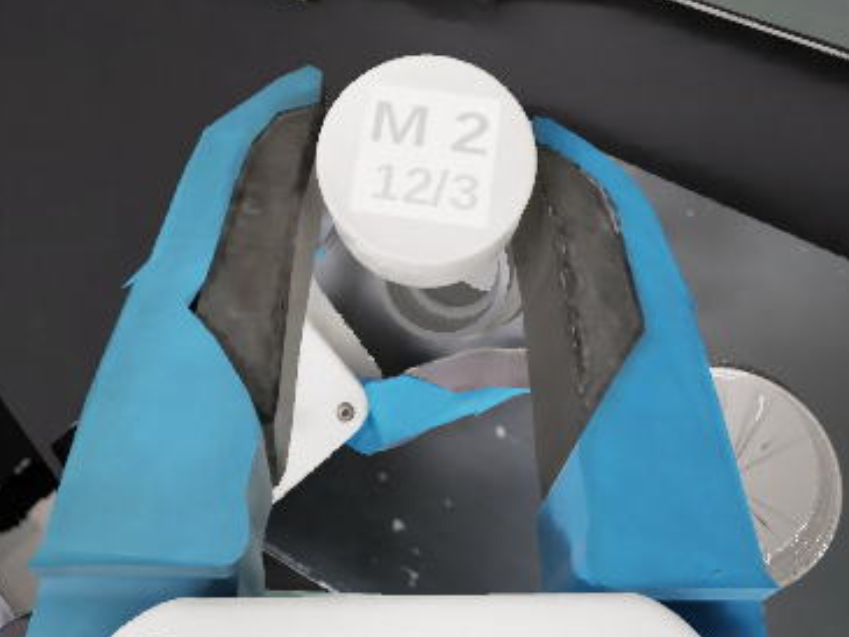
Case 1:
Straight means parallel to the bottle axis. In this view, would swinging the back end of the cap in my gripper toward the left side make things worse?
No
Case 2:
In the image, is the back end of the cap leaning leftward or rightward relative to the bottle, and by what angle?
Rightward, 10.4°
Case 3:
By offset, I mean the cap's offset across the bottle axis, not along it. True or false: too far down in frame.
False
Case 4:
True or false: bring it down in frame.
True
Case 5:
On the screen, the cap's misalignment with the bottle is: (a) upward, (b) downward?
(a) upward
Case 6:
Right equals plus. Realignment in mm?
-2 mm
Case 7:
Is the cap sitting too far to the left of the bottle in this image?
No
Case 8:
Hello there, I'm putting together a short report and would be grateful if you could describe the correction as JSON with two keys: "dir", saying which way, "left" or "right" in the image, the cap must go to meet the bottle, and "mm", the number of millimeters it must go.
{"dir": "left", "mm": 2}
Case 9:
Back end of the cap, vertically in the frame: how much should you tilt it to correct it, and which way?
12.7°, down
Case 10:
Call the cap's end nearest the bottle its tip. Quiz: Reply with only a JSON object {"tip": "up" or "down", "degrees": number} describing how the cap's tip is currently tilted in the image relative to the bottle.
{"tip": "down", "degrees": 12.7}
